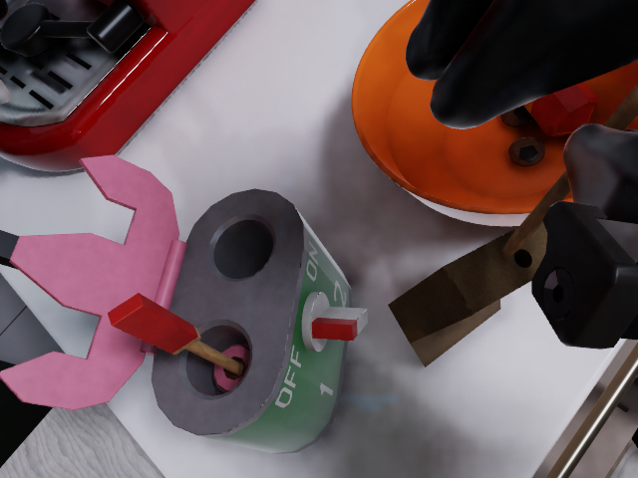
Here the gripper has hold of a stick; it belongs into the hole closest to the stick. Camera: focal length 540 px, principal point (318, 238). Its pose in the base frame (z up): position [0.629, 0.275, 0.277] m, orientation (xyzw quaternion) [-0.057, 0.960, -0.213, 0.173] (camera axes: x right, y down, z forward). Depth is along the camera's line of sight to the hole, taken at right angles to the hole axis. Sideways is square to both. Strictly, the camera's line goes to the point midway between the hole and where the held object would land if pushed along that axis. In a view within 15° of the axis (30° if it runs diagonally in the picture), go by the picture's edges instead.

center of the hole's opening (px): (523, 258)
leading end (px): (503, 256)
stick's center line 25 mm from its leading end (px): (540, 212)
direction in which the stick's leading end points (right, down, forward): [-0.21, 0.59, 0.78]
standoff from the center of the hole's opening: 1.1 mm
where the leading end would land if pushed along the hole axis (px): (501, 257)
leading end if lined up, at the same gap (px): (524, 257)
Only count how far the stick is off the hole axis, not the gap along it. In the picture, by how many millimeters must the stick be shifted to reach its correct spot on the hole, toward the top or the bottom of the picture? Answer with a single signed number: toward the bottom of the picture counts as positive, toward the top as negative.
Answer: +3.9 mm
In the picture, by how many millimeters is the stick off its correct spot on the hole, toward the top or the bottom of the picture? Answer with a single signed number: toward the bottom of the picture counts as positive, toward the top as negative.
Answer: -3.9 mm
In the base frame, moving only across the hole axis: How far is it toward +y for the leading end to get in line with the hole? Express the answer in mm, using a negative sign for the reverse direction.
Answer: -2.1
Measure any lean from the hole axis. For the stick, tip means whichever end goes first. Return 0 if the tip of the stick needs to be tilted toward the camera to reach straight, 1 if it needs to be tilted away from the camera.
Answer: 1
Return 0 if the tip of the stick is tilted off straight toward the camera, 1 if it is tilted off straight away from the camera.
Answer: 0
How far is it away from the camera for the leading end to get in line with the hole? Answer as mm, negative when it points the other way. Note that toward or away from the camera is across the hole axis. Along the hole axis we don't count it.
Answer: 7.7
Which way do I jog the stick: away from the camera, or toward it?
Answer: away
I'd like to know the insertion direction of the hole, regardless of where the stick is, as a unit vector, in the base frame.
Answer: [0.52, 0.00, -0.85]
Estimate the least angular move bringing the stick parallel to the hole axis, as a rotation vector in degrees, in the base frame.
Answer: [-13, -3, -8]
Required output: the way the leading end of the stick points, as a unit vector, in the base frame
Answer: [0.46, 0.27, -0.85]
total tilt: 15.9°
